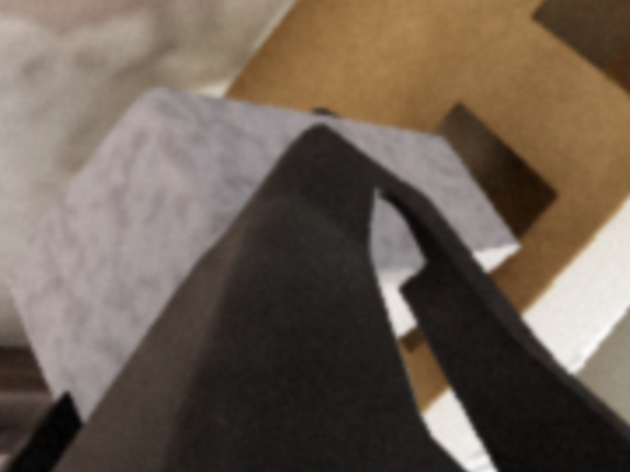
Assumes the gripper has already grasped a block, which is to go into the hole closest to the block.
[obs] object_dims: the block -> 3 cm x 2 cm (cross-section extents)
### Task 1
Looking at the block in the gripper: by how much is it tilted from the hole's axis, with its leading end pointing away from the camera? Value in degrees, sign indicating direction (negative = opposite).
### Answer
6

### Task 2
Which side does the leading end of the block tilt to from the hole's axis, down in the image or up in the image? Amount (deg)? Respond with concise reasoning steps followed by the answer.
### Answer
Leading end at (410, 248)
50 mm back along its center line: (165, 278)
If it were straight, that would be at (155, 174)
The difference has a component of 92.4 px down in the image
At about 10.29 px/mm, that's 92.4 / 10.29 = 9.0 mm
Its rear end leans asin(9.0 / 50) = 10° that way, so its leading end points up in the image
Final answer: up, 10°

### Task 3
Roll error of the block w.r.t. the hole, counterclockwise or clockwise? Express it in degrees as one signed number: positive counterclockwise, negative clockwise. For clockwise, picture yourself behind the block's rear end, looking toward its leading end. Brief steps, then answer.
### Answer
Across its leading end, its midline runs from (376, 196) to (446, 303)
Matched to the hole, that would run from (368, 205) to (455, 294)
So it's rolled about 12° clockwise
Final answer: -12

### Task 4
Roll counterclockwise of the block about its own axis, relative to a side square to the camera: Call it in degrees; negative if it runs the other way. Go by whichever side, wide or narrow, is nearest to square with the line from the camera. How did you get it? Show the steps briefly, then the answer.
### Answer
Across its leading end, its midline runs from (376, 196) to (446, 303)
Square to the camera, that would run from (402, 184) to (419, 313)
So it's rolled about 28° counterclockwise
Final answer: 28
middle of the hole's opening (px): (435, 225)
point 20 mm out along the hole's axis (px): (366, 201)
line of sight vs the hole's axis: 30°
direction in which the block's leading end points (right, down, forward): [0.50, 0.05, 0.86]
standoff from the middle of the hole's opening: 5.2 mm
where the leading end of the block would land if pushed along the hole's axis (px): (427, 253)
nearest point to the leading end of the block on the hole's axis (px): (419, 219)
